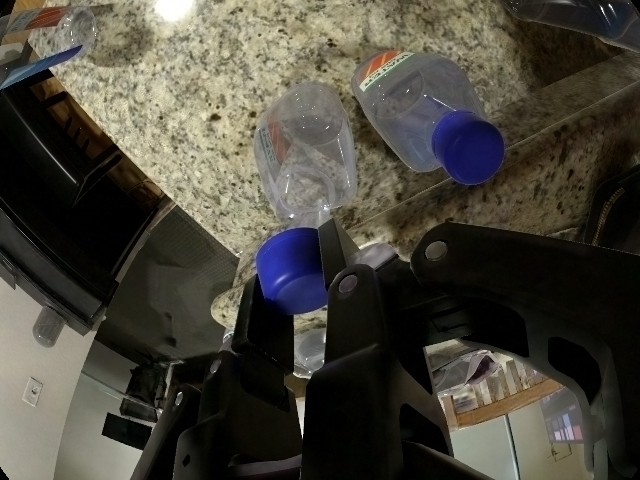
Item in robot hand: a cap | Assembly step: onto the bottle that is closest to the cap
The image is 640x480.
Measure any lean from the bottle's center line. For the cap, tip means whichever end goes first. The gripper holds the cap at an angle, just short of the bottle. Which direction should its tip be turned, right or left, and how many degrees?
Right, 19 degrees
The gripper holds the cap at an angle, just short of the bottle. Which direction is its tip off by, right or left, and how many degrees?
Left, 19 degrees
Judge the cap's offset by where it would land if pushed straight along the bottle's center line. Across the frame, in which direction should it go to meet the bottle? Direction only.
right
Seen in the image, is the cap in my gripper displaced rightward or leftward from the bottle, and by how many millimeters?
Leftward, 1.5 mm
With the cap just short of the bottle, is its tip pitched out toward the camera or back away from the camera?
Out toward the camera
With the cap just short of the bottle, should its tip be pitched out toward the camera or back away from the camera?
Back away from the camera
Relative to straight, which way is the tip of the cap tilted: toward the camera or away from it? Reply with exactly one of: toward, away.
toward
